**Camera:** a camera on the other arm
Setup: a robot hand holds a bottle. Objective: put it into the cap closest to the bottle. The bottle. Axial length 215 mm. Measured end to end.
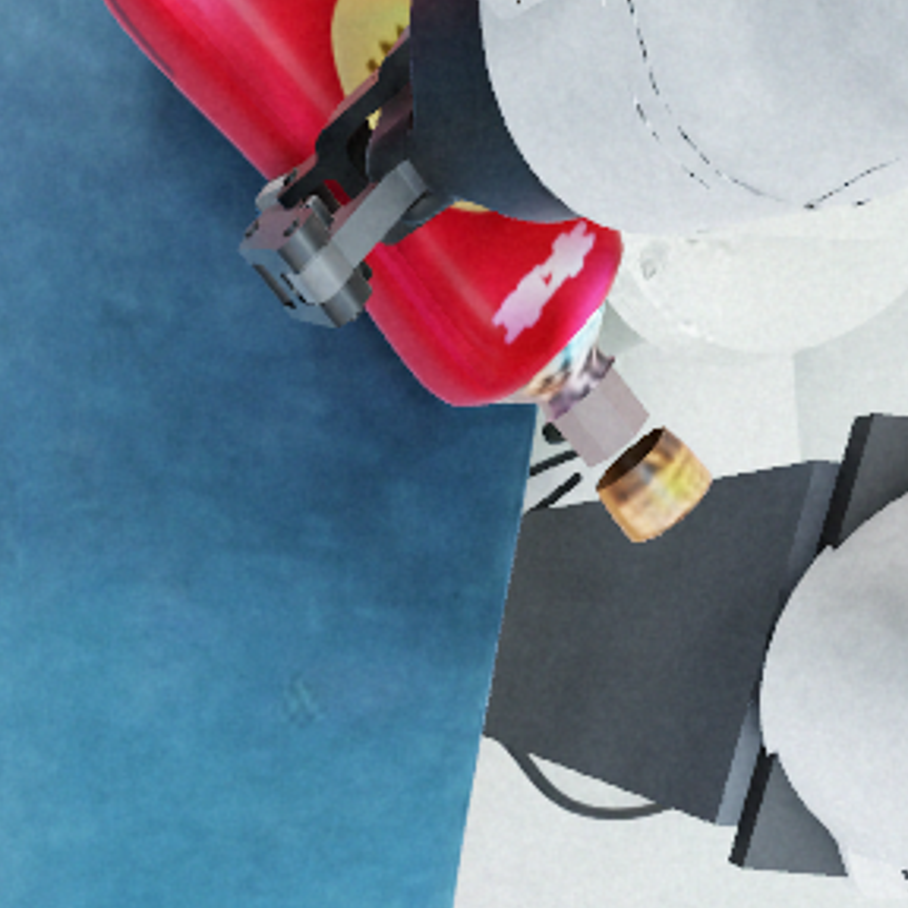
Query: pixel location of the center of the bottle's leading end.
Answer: (617, 439)
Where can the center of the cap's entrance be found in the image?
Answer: (629, 458)
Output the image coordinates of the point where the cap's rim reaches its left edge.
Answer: (597, 488)
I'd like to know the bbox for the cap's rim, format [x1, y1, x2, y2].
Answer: [596, 427, 664, 489]
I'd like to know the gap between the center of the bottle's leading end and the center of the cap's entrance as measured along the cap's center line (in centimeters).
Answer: 0.9
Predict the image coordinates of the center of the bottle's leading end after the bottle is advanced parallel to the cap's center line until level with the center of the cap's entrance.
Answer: (633, 458)
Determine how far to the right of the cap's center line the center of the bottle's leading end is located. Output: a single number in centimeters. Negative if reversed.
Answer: +0.1
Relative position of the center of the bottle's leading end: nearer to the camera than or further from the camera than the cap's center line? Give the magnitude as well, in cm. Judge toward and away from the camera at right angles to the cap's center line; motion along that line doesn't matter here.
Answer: Can't tell exactly from this view: somewhere between 1.9 cm nearer and 0.1 cm further. A closer look or another angle would help.
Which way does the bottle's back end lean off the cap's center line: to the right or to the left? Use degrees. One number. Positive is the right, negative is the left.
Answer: +2
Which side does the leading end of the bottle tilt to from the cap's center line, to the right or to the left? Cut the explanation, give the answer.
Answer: left
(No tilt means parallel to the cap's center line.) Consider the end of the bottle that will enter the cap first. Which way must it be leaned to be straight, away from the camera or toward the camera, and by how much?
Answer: Toward the camera, 4°
